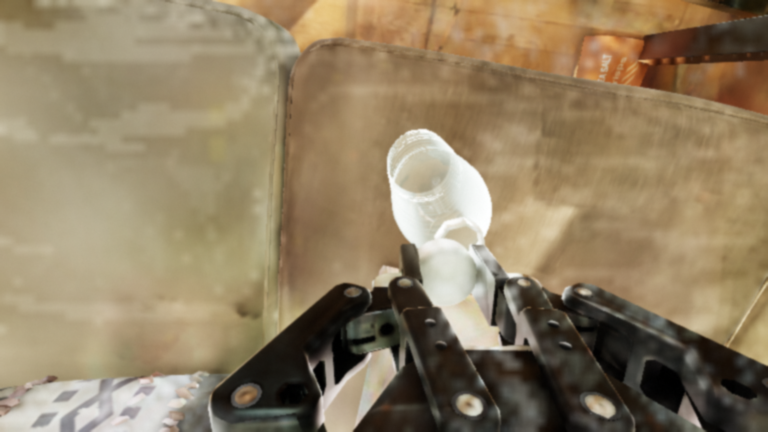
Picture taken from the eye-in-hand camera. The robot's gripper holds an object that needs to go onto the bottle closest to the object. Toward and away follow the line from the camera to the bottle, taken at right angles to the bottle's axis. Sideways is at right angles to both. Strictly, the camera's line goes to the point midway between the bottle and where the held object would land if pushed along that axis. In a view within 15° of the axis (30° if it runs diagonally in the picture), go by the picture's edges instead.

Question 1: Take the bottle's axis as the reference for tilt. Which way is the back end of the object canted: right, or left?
It's canted right.

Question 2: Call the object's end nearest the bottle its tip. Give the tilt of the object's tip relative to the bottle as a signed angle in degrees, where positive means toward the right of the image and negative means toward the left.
-3.3°

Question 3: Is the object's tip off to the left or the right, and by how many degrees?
The left, 3.3°

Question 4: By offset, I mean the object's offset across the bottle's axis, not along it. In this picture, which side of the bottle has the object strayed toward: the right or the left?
It has strayed toward the left.

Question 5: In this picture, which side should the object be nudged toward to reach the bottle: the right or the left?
It should be nudged toward the right.

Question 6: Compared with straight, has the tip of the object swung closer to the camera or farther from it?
farther

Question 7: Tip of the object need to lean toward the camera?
Yes

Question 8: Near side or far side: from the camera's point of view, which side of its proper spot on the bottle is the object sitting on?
Far side
